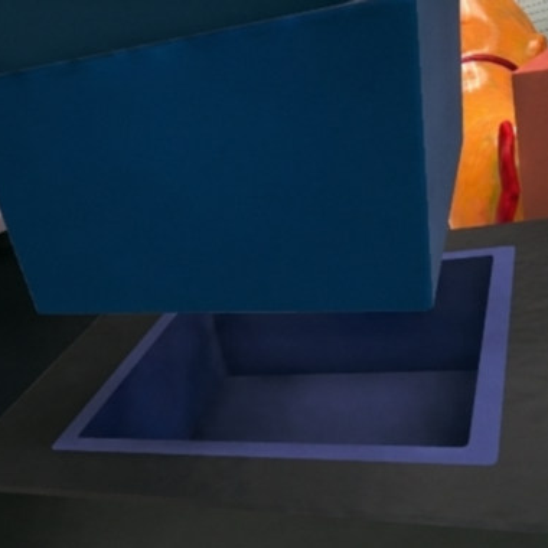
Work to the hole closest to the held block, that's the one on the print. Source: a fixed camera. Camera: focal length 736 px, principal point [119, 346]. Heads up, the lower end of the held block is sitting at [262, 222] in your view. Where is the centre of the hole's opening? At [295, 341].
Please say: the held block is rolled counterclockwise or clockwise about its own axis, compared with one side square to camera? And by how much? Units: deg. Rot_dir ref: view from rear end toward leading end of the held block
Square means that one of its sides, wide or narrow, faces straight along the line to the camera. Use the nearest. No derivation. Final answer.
19 degrees clockwise
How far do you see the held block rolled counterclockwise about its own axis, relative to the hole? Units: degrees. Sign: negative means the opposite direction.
1
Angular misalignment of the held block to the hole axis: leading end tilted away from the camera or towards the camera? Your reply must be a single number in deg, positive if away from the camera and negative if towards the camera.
6
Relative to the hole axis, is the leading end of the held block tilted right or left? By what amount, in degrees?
3 degrees left
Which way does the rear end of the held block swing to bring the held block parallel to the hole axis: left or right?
Left
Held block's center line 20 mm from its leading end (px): [242, 110]
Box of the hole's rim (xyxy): [75, 254, 494, 447]
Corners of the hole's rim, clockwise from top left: [201, 283], [494, 254], [468, 447], [75, 437]
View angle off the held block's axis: 67 degrees
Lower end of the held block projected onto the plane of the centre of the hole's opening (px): [289, 343]
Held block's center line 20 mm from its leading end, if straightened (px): [236, 109]
